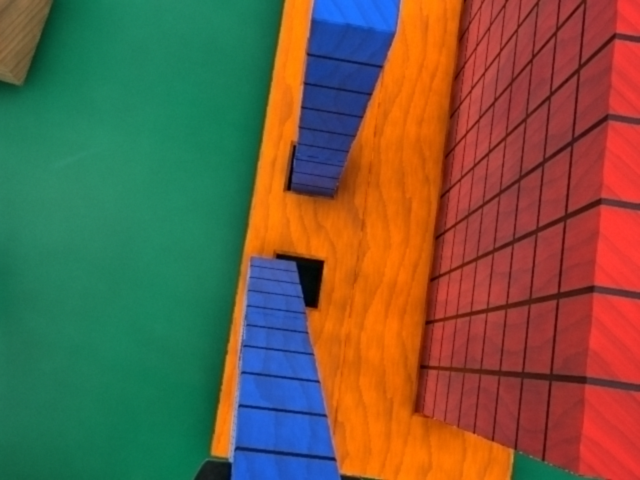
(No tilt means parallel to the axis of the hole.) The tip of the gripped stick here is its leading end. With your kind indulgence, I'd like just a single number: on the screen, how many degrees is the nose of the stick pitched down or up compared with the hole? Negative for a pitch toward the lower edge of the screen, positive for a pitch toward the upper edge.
+19.6°
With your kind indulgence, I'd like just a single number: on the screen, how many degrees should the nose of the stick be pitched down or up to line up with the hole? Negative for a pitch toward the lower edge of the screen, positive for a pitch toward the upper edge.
-19.6°
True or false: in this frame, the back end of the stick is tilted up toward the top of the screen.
False
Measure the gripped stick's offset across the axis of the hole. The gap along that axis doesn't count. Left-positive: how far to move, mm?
-8 mm
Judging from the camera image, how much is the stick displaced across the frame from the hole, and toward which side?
8 mm toward the left
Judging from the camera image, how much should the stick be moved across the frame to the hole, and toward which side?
8 mm toward the right
